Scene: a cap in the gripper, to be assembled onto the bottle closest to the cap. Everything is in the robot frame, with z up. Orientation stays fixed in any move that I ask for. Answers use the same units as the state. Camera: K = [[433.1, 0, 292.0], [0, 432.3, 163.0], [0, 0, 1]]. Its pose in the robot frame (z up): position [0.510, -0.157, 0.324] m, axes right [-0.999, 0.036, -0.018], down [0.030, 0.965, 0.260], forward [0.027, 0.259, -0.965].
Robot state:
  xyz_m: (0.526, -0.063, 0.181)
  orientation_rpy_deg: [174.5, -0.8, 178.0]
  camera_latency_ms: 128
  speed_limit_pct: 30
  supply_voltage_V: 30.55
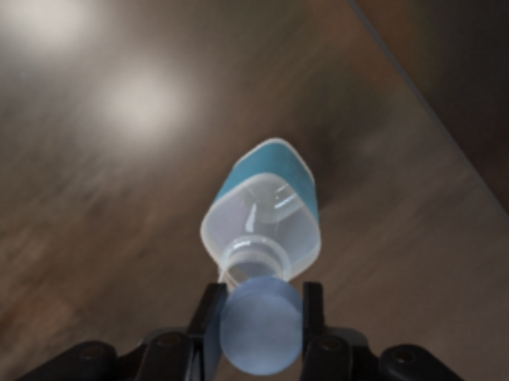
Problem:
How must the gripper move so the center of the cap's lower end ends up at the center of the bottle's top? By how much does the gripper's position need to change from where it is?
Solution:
(0.007, -0.003, -0.014)
